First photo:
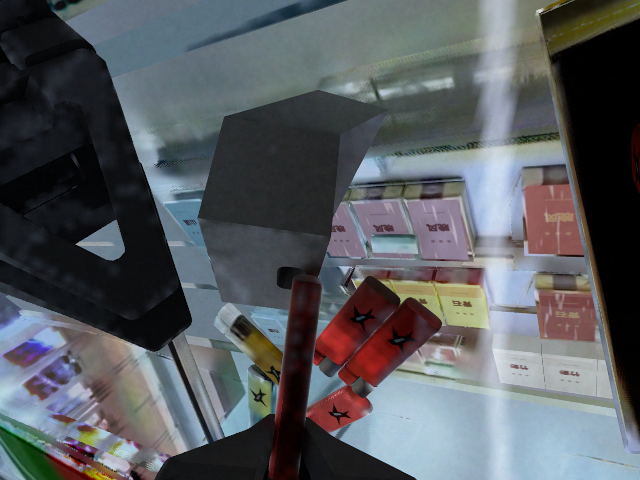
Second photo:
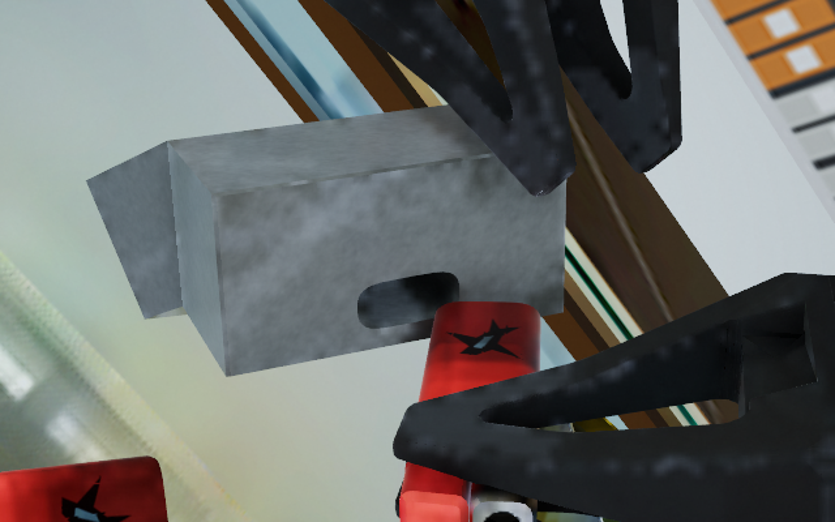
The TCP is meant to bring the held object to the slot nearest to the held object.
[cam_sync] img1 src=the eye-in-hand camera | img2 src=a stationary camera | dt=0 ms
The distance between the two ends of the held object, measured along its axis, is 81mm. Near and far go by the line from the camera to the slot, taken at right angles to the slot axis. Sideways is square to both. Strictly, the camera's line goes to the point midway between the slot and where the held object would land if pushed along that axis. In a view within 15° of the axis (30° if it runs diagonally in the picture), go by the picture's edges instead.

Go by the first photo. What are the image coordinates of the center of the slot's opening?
(290, 279)
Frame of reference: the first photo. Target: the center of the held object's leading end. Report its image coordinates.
(307, 277)
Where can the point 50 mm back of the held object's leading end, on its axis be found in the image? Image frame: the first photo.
(289, 419)
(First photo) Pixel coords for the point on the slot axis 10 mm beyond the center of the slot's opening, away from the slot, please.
(287, 303)
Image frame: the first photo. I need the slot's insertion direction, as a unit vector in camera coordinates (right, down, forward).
[0.09, -0.89, 0.45]
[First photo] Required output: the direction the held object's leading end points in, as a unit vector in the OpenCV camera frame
[0.13, -0.99, -0.01]
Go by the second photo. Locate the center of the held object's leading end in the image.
(487, 319)
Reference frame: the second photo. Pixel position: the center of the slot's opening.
(409, 300)
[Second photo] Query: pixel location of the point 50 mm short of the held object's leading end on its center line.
(476, 431)
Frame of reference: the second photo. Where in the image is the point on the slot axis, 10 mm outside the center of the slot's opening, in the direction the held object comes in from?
(426, 317)
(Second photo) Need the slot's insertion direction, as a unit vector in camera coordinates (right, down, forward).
[-0.38, -0.34, 0.86]
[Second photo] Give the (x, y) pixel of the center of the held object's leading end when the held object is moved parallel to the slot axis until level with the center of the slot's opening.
(478, 311)
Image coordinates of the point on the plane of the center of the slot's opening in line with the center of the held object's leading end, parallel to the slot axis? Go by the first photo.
(309, 264)
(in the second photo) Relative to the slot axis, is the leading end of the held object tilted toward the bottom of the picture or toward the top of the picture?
up
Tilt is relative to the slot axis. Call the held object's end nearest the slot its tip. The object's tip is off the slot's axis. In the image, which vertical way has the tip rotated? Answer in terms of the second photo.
Up
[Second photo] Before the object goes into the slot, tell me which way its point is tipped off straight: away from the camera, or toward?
Away
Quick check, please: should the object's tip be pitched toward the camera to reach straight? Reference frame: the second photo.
Yes
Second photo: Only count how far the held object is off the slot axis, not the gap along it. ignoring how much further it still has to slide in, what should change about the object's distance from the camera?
make it closer
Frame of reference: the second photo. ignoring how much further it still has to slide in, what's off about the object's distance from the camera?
it's too far
